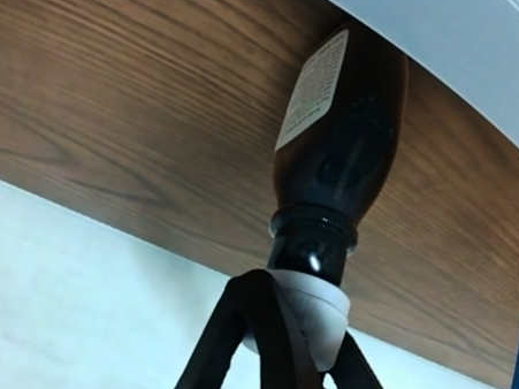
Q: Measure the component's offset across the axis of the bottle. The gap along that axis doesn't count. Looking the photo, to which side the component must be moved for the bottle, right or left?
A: Left
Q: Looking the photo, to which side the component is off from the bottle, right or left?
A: Right
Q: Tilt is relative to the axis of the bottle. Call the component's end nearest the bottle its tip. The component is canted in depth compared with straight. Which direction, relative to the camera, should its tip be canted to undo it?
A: Toward the camera
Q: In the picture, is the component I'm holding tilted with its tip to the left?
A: No
